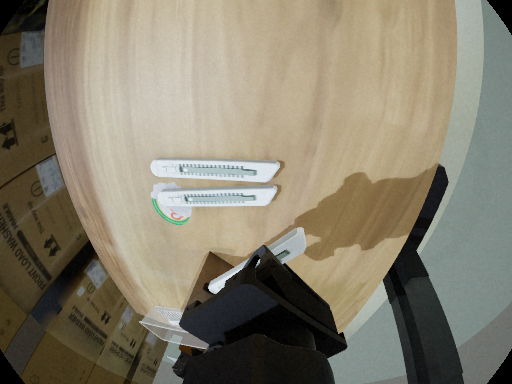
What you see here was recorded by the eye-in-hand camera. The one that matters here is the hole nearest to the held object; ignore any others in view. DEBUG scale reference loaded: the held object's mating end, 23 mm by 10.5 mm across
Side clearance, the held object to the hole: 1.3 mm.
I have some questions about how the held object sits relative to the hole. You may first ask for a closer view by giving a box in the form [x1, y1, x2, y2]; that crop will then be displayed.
[160, 250, 260, 350]
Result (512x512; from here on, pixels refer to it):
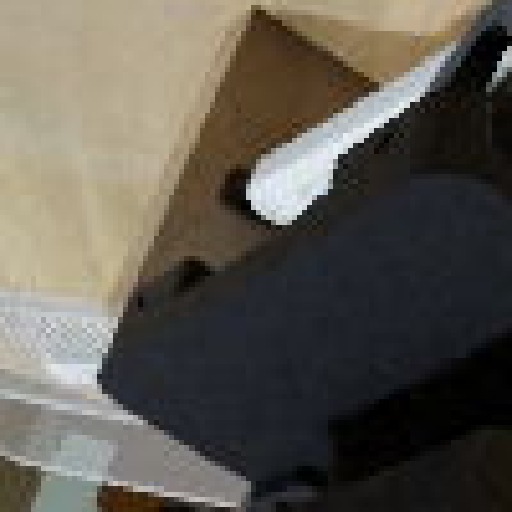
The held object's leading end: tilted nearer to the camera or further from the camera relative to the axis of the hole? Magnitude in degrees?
0 degrees
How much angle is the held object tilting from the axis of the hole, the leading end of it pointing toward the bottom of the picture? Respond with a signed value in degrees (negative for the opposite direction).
-3
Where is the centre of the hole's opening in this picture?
(266, 205)
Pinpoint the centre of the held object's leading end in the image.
(271, 202)
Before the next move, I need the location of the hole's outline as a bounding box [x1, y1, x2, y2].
[221, 167, 308, 242]
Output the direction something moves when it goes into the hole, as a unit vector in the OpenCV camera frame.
[-0.63, 0.63, 0.46]
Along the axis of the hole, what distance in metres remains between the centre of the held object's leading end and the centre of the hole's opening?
0.006 m
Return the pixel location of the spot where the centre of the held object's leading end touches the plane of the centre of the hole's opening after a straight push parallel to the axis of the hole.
(260, 209)
